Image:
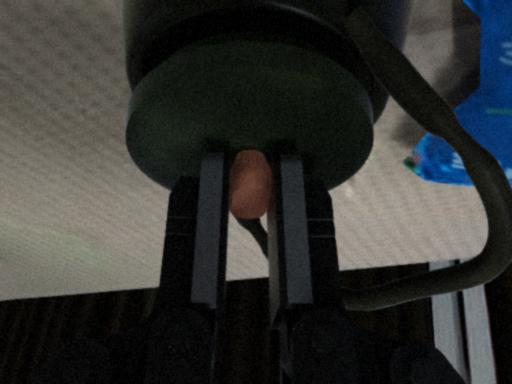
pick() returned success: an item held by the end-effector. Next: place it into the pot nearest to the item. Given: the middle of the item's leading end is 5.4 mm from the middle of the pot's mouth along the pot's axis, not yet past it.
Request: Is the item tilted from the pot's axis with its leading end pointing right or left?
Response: left

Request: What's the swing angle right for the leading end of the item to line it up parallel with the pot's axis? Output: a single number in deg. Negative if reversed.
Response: 6

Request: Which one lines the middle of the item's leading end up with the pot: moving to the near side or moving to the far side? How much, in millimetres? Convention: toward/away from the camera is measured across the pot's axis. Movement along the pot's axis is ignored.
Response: far side, 4.0 mm
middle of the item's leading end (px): (250, 107)
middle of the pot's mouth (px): (255, 101)
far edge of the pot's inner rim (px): (247, 163)
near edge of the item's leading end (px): (258, 31)
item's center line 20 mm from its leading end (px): (250, 167)
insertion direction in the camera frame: [0.09, -0.87, 0.48]
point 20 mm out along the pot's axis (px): (248, 158)
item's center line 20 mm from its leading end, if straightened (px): (242, 167)
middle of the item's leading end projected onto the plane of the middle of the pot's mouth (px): (251, 92)
